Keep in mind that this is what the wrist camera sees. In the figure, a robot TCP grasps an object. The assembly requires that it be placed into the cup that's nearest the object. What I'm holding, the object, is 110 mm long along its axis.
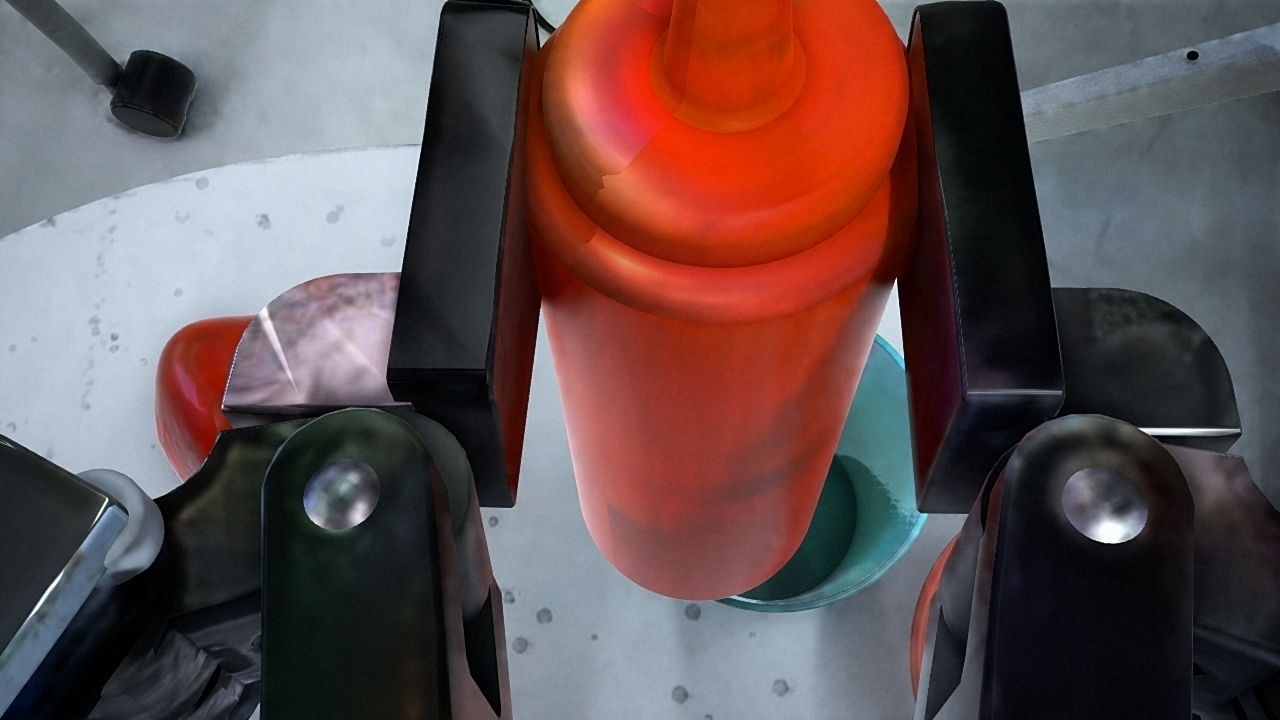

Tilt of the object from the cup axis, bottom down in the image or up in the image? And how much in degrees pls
Down, 6°

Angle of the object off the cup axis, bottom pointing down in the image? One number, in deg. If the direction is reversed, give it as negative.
6

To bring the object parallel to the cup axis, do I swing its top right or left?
Left

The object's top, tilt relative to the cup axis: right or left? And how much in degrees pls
Right, 4°

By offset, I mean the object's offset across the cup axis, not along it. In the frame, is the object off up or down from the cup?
down

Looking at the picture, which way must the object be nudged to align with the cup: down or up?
Up

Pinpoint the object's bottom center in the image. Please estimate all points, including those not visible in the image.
(697, 484)

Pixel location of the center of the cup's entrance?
(773, 449)

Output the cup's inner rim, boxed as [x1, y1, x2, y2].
[618, 305, 932, 604]

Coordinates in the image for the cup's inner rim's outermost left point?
(618, 452)

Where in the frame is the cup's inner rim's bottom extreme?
(778, 609)

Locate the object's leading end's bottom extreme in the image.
(699, 603)

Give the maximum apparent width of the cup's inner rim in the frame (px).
314 px

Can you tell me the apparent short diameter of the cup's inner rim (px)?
297 px

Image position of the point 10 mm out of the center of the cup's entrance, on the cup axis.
(775, 435)

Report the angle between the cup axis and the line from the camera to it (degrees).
12°

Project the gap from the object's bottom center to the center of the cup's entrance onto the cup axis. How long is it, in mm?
Can't tell exactly when looking along the axis: about 1 to 20 mm. A side view would help.

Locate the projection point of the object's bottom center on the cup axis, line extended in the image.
(774, 444)

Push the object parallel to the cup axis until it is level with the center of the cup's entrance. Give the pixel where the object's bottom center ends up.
(697, 489)
